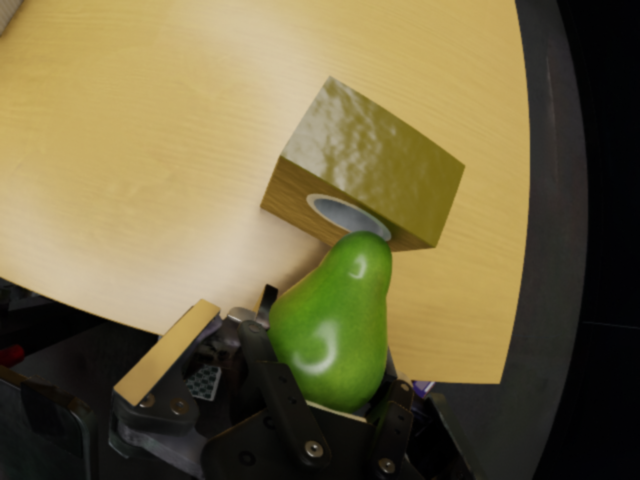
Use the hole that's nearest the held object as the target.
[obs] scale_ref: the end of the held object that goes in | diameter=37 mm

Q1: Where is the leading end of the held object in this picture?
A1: (373, 234)

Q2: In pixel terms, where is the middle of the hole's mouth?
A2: (348, 219)

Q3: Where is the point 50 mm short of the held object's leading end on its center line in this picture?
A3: (332, 324)

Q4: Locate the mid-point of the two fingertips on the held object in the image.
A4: (318, 321)

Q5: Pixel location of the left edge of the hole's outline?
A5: (313, 202)

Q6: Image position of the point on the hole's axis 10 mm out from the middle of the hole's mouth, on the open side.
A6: (339, 236)

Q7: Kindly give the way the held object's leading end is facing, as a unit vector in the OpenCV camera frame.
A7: [0.43, -0.88, 0.20]

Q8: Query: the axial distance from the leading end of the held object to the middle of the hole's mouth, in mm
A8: 0.4 mm

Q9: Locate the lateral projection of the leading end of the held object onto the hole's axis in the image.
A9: (347, 219)

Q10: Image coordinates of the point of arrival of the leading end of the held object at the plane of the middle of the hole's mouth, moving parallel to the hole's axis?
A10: (373, 234)

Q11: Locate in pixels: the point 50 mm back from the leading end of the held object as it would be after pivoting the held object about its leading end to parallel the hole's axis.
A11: (330, 323)

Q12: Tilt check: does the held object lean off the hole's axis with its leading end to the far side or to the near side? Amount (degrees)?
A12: far side, 1 degree

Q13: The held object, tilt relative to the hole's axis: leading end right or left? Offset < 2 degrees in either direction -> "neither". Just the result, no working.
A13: neither

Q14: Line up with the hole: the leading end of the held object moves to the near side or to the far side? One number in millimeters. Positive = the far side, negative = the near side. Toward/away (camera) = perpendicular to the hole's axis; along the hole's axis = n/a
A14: -5.0
